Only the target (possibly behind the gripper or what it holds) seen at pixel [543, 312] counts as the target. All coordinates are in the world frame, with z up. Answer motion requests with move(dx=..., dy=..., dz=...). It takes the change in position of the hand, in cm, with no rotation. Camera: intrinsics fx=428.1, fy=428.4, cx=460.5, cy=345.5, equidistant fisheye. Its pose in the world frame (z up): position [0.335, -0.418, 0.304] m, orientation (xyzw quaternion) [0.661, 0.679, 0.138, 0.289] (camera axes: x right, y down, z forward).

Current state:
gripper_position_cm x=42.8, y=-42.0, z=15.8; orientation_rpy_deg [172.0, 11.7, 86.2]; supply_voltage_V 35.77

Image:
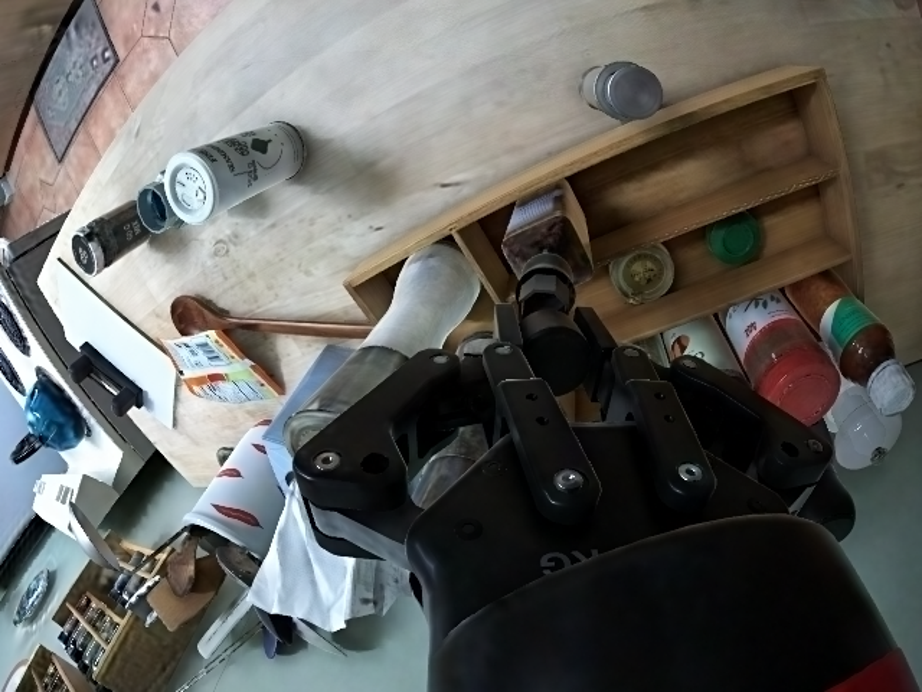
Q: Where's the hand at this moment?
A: x=42.8, y=-42.0, z=15.8
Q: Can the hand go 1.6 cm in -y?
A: move(dx=0.0, dy=-1.6, dz=0.0)
